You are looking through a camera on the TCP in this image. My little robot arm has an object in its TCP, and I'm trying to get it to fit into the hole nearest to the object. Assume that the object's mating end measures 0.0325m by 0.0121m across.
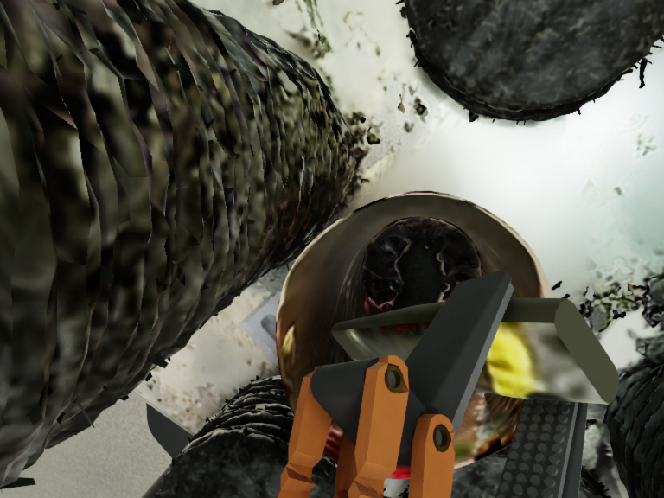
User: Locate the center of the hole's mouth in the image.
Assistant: [276, 330]

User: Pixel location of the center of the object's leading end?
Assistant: [347, 341]

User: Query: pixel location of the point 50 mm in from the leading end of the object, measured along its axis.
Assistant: [395, 343]

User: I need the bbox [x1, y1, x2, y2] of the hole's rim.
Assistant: [260, 313, 292, 348]

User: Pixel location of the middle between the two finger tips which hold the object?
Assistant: [522, 333]

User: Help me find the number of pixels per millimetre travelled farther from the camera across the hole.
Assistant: 1.0

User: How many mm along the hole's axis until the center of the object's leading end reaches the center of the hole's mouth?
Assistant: Unclear at this size: roughly 104 to 144 mm. A closer look would settle it.

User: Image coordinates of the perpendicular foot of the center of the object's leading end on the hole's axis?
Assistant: [337, 324]

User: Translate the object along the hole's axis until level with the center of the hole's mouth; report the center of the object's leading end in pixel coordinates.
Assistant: [283, 342]

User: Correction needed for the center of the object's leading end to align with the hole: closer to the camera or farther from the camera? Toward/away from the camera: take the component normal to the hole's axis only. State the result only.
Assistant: closer

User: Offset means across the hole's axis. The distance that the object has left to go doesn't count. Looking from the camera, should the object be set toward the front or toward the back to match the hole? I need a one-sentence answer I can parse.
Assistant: It should be set toward the front.

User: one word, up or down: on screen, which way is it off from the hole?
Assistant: down

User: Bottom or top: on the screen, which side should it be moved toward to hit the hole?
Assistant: top

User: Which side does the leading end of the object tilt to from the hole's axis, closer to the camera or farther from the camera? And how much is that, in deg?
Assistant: closer, 5 deg

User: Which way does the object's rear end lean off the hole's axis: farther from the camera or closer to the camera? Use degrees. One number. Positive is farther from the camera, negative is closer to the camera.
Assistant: 5

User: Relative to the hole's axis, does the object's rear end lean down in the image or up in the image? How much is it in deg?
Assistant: down, 2 deg

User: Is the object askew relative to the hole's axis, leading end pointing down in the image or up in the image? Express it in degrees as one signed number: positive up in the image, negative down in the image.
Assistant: 2
